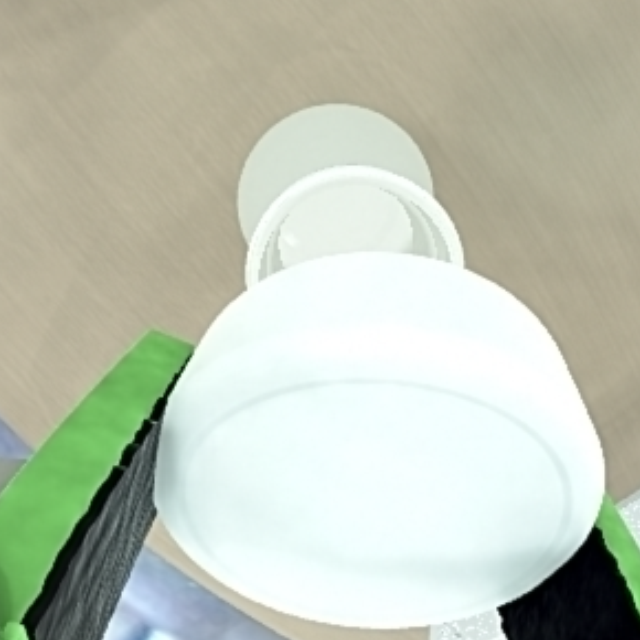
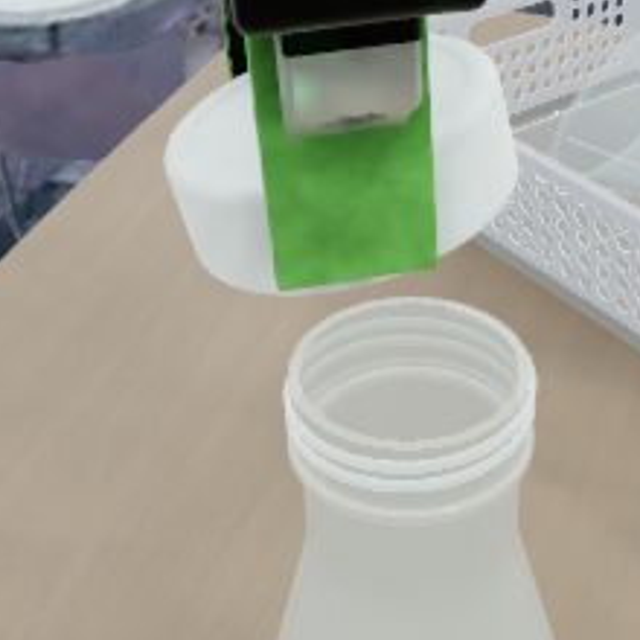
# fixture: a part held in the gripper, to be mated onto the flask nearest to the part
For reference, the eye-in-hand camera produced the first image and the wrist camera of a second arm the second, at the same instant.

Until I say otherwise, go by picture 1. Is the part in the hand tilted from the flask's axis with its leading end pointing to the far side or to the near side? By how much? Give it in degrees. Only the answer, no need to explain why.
8° to the near side

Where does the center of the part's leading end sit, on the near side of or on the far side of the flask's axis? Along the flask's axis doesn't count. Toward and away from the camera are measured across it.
far side

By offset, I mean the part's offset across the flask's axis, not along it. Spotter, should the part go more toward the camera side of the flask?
Yes

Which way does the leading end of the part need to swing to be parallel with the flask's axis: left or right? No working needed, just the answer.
left

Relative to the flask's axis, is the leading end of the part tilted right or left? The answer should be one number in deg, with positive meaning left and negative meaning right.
-10

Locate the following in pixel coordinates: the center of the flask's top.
(356, 282)

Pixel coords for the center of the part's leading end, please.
(377, 430)

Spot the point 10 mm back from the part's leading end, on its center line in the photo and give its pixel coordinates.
(375, 483)

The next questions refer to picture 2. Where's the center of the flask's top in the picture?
(410, 366)

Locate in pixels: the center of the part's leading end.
(355, 201)

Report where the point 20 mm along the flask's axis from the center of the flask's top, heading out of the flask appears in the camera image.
(408, 277)

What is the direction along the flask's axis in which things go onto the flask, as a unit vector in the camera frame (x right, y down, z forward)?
[0.00, 0.77, 0.64]

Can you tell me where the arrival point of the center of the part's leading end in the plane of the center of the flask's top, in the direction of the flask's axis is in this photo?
(363, 387)

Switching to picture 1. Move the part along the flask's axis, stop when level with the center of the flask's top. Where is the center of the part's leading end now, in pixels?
(357, 328)

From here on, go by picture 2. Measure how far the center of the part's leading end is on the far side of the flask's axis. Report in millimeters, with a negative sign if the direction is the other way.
-6

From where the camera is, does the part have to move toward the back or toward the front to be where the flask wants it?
back
